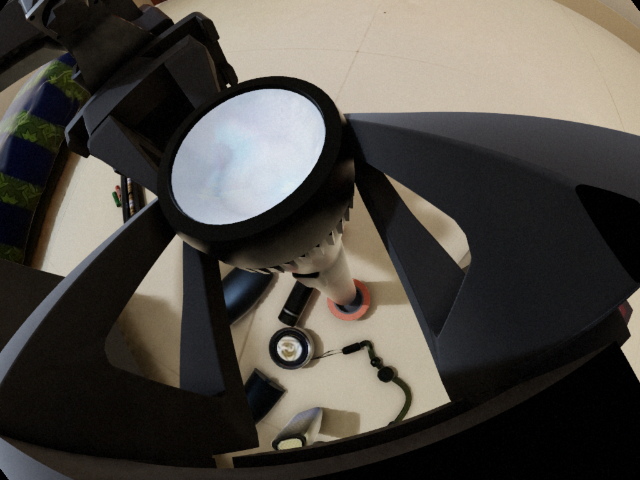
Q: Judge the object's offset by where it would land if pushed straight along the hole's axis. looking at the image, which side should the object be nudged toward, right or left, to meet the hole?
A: right

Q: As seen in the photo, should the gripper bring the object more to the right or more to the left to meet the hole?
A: It should bring it more to the right.

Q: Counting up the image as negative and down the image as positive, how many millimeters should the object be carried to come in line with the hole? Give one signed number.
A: +6.9 mm

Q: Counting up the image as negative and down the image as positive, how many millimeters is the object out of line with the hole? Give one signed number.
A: -6.9 mm

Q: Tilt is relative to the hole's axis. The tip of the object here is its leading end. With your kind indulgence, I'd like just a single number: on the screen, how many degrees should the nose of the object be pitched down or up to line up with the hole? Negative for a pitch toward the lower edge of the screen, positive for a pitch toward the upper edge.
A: +2°

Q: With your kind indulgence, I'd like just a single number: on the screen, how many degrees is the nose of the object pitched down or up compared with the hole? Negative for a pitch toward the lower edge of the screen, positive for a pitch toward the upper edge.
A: -2°

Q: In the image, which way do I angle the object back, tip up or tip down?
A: Tip up
